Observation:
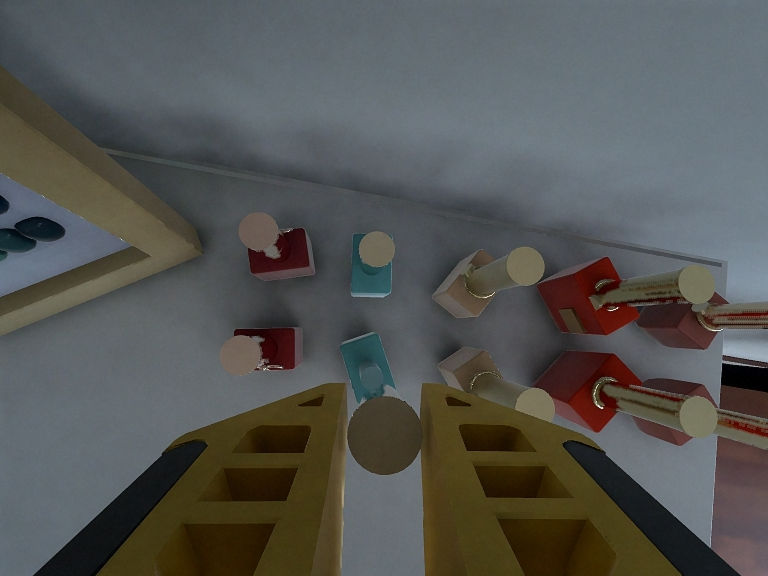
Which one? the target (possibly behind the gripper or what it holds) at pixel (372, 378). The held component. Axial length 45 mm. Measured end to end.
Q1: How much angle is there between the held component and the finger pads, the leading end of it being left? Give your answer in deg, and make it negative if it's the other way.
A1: 0
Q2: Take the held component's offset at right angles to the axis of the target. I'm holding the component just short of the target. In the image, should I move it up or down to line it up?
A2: up
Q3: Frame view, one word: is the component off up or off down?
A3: down
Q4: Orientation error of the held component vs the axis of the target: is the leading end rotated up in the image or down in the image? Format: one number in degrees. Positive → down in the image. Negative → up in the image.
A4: 4
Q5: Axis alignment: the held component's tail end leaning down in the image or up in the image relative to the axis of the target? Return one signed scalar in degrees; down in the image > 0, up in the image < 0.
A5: -4
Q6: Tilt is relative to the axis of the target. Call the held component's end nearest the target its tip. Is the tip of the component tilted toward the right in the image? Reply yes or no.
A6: yes
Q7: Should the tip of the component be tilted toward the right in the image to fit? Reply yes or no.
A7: no
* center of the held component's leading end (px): (381, 404)
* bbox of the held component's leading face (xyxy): [361, 383, 401, 425]
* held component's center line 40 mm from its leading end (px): (384, 430)
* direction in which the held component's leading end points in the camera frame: [-0.02, 0.16, 0.99]
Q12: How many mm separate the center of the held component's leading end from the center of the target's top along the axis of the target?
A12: Unclear from nearly end-on: about 30 to 47 mm. A side view would help.
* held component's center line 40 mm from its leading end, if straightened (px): (396, 443)
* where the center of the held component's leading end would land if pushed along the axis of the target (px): (374, 386)
